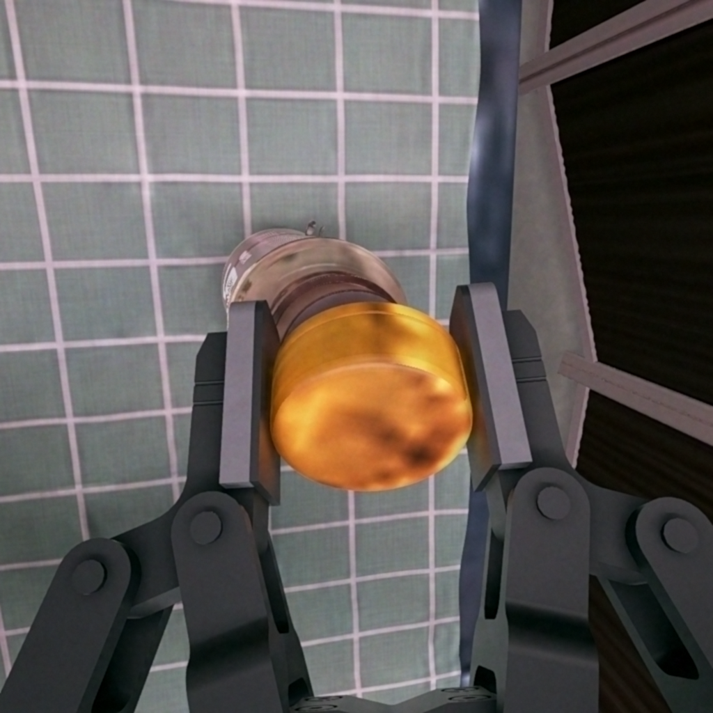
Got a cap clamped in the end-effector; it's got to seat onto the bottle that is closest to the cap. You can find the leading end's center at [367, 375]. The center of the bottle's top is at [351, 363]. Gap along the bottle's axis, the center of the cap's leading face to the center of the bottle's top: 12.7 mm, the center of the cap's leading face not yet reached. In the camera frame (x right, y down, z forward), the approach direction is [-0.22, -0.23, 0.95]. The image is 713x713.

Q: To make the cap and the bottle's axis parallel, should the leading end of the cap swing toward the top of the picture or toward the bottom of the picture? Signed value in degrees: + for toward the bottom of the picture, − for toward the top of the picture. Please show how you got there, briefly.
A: Leading end at [367, 375]
10 mm back along its center line: [370, 411]
If it were straight, that would be at [379, 389]
The difference has a component of 23.2 px toward the bottom of the picture
At about 4.82 px/mm, that's 23.2 / 4.82 = 4.8 mm
Its tail end leans asin(4.8 / 10) = 29° that way, so its leading end points toward the top of the picture
Final answer: 29
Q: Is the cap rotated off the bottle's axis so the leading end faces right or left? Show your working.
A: Leading end at [367, 375]
10 mm back along its center line: [370, 411]
If it were straight, that would be at [379, 389]
The difference has a component of 7.5 px left
At about 4.91 px/mm, that's 7.5 / 4.91 = 1.5 mm
Its tail end leans asin(1.5 / 10) = 9° that way, so its leading end points right
Final answer: Right
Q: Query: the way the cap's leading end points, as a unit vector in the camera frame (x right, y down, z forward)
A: [-0.04, -0.67, 0.74]
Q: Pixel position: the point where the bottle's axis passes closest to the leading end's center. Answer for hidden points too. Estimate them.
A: [364, 377]
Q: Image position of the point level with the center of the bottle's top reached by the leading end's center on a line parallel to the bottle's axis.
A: [354, 361]
